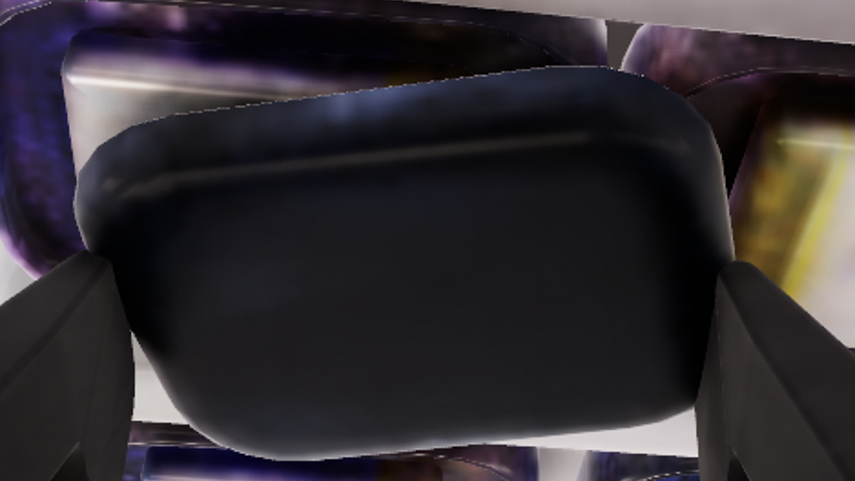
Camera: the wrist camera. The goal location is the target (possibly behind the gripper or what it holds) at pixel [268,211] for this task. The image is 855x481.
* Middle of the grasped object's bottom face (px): (423, 275)
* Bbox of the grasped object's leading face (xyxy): [30, 44, 754, 452]
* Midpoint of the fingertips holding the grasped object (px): (418, 321)
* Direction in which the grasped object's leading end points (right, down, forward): [0.00, -0.66, 0.75]
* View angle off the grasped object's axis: 50°
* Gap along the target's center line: 5 mm
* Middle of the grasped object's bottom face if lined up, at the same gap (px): (261, 261)
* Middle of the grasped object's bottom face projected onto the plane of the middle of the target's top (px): (426, 225)
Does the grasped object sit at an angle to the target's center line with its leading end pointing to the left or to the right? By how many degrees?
Right, 1°
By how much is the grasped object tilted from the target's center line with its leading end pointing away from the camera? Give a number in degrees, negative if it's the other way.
4
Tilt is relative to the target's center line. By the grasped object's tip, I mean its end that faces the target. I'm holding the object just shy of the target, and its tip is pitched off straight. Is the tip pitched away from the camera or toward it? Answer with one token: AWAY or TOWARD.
AWAY
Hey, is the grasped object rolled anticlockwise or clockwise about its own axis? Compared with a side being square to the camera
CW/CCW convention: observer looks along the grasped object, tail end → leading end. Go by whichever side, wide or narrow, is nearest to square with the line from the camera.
Anticlockwise
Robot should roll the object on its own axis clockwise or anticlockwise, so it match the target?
clockwise
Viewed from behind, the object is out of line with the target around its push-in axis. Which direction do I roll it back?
Clockwise
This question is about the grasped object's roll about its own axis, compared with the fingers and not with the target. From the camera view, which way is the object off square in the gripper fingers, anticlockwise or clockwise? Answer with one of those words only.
anticlockwise
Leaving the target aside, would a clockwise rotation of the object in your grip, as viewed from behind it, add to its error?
No
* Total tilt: 4°
